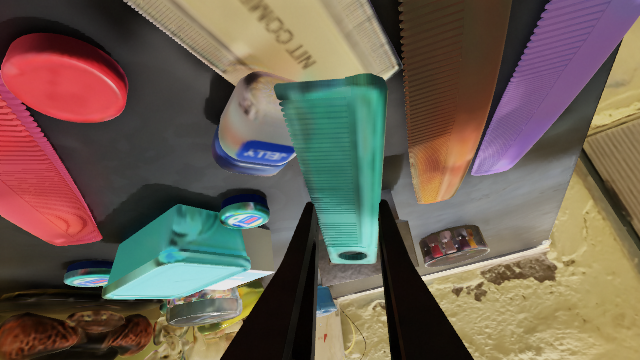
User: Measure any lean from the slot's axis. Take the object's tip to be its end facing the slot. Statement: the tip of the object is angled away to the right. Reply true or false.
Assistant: true
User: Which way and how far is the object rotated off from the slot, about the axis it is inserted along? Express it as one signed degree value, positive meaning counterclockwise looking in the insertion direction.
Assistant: -12°
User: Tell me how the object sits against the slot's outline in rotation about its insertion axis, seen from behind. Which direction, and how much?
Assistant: Clockwise, 12 degrees
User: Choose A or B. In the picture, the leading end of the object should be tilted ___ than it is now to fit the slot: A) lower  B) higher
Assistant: B
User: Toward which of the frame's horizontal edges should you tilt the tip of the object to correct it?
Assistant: Toward the top edge
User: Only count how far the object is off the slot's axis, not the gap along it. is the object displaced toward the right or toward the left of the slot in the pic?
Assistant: toward the right
